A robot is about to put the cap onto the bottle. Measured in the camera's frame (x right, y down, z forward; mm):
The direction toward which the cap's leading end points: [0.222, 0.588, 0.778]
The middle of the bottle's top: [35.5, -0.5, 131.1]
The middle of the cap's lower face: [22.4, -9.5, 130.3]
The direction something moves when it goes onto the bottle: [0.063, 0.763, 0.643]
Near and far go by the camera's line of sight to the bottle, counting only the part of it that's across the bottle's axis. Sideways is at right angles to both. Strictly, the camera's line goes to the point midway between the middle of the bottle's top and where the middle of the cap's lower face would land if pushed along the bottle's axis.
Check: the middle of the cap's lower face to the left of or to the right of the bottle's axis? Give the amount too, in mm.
13 mm left
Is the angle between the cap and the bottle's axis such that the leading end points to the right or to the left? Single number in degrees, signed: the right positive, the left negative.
6
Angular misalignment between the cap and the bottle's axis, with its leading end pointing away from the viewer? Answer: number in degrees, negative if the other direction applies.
14
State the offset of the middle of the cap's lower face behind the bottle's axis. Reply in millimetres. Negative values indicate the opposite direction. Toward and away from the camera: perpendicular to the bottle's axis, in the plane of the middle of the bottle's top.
2
